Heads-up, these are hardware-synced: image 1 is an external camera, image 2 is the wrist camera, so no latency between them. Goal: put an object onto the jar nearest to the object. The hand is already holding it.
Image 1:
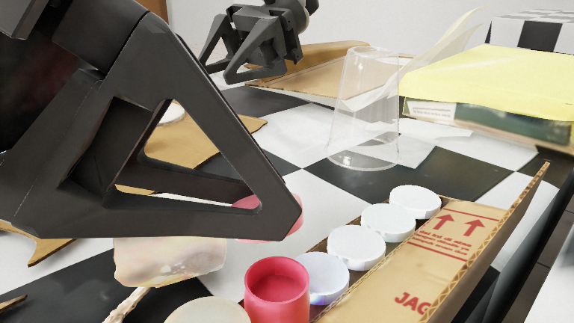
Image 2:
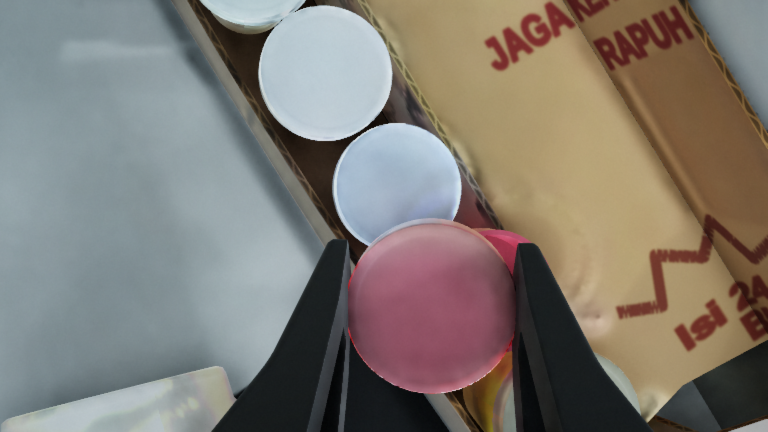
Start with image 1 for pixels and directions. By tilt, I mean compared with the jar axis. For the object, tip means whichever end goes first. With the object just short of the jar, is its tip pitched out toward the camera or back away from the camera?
Out toward the camera

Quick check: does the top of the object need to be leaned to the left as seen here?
No.

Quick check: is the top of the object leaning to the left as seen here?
Yes.

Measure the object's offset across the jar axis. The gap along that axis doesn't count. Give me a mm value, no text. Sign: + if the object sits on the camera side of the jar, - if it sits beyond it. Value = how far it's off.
-16.1

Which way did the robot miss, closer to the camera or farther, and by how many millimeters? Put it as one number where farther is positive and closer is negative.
+16.1 mm

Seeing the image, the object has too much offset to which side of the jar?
The left

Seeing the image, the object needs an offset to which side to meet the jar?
The right
